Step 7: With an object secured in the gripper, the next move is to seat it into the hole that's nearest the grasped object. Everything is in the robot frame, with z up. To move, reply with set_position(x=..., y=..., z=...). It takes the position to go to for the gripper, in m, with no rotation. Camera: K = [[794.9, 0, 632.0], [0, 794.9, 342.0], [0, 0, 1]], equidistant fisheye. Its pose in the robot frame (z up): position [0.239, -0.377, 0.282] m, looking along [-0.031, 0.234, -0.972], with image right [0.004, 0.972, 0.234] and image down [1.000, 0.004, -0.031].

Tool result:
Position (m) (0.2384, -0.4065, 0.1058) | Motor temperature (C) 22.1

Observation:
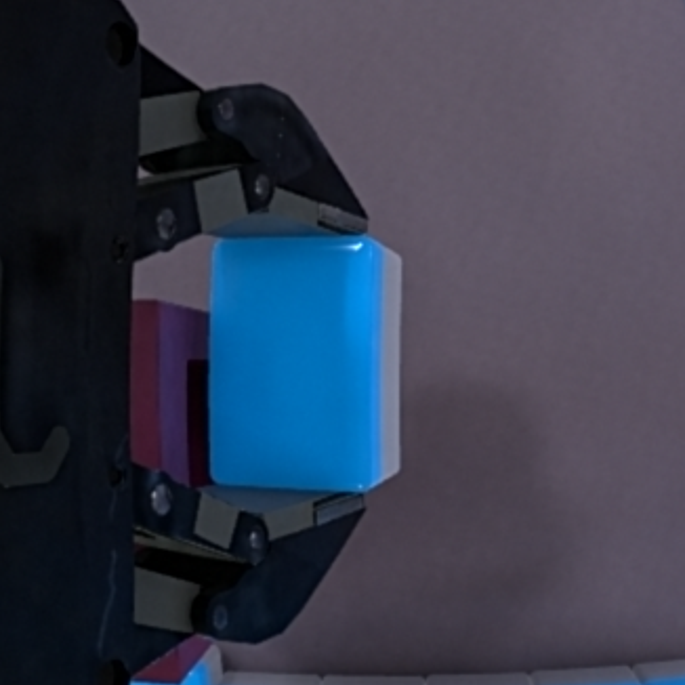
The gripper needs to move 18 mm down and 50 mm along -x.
set_position(x=0.1884, y=-0.4065, z=0.0878)
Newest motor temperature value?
22.1 C
